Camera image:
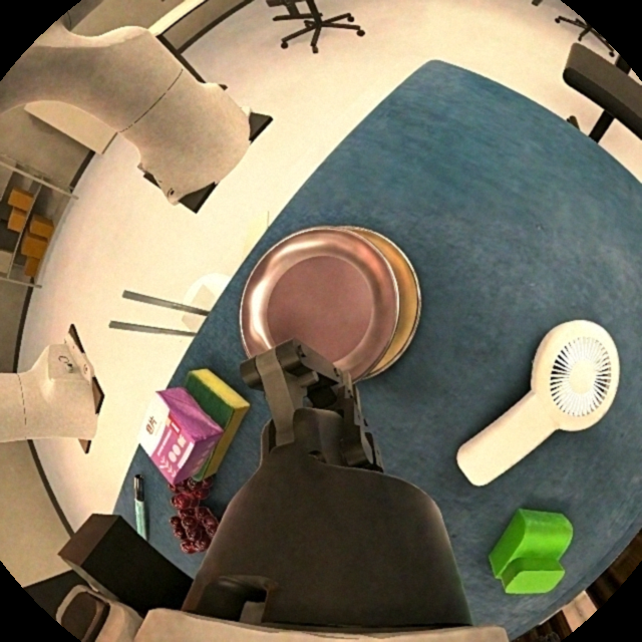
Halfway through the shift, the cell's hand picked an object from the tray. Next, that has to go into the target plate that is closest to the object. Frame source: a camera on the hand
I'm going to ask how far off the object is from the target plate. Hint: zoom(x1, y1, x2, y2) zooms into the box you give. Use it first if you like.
zoom(190, 110, 530, 450)
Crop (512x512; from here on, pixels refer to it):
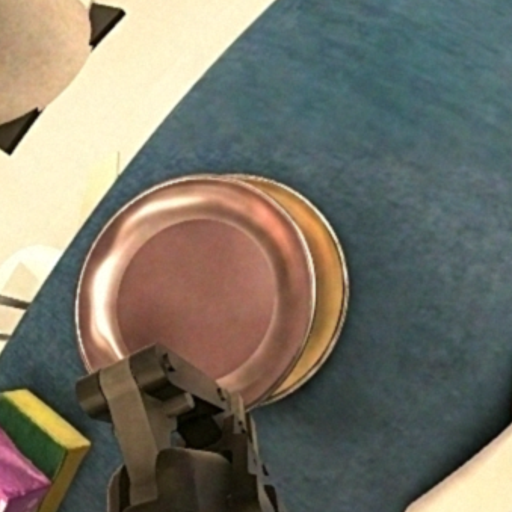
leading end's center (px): [190, 299]
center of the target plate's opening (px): [222, 286]
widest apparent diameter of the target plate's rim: 232 px
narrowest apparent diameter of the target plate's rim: 220 px
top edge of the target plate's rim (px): [220, 178]
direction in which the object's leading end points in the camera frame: [0.35, 0.16, 0.92]
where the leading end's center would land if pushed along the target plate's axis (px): [195, 301]
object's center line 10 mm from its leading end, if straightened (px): [184, 296]

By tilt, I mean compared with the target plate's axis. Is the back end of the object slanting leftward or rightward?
It slants leftward.

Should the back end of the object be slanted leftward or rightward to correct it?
It should be slanted rightward.

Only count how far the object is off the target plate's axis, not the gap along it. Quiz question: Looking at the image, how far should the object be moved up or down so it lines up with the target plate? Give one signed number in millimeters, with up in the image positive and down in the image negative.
+7.8 mm

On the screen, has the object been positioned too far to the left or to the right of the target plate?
It has been positioned too far to the left.

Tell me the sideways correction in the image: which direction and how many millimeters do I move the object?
Right, 16.2 mm

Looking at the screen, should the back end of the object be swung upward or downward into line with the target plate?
downward

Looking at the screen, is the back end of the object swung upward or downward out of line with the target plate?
upward
